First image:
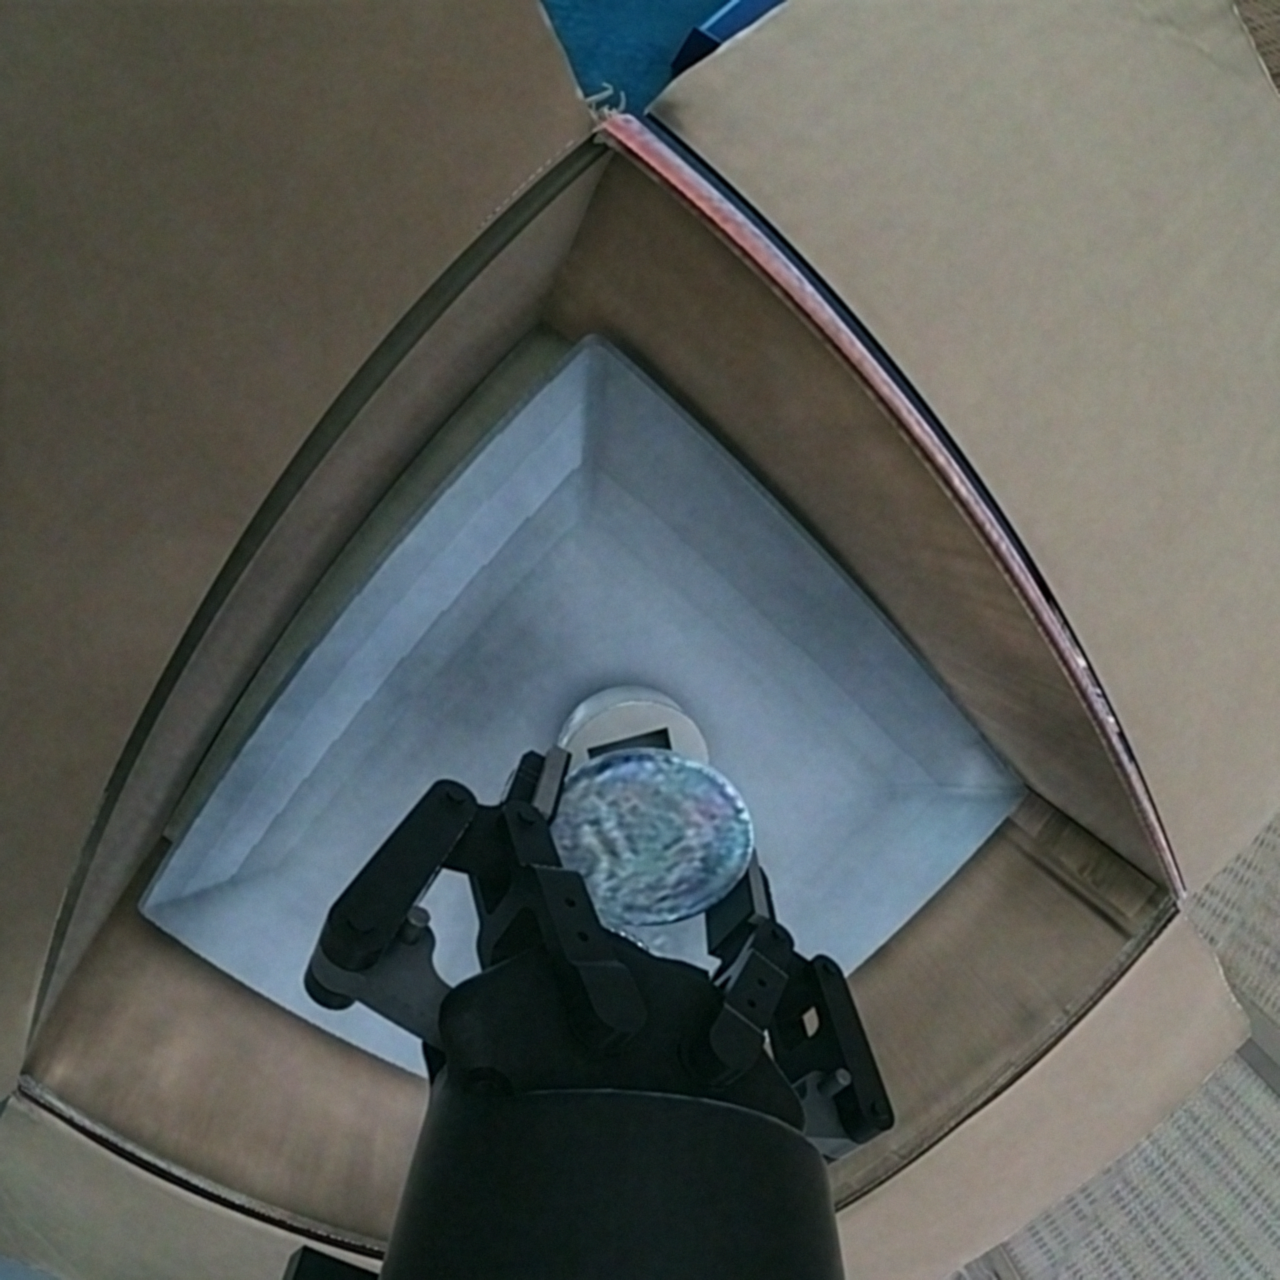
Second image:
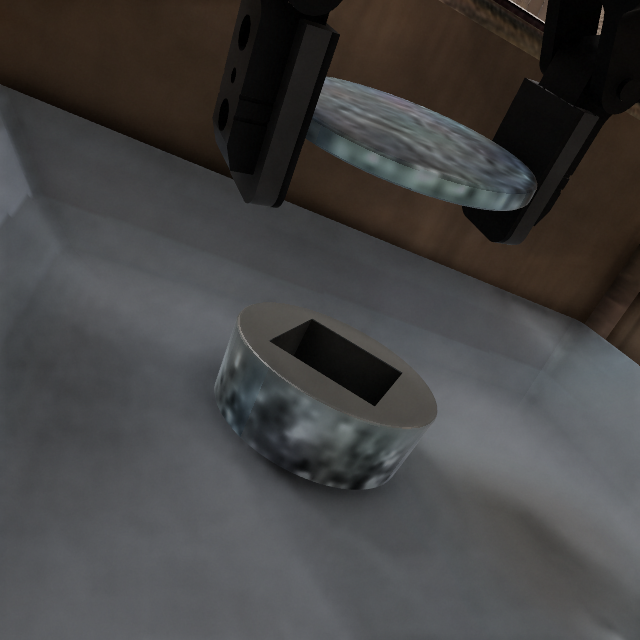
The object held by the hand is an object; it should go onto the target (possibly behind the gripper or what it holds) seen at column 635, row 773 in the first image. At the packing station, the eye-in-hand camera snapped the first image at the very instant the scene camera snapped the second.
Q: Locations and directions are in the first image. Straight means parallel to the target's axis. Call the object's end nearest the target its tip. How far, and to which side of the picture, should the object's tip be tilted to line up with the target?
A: 12° to the left
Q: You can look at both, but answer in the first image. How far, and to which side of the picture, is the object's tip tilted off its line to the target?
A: 12° to the right
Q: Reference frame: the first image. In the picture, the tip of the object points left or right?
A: right
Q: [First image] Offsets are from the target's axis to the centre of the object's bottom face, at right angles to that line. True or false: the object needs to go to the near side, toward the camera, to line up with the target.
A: False
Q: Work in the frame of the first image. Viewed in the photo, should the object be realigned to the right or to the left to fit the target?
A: Right
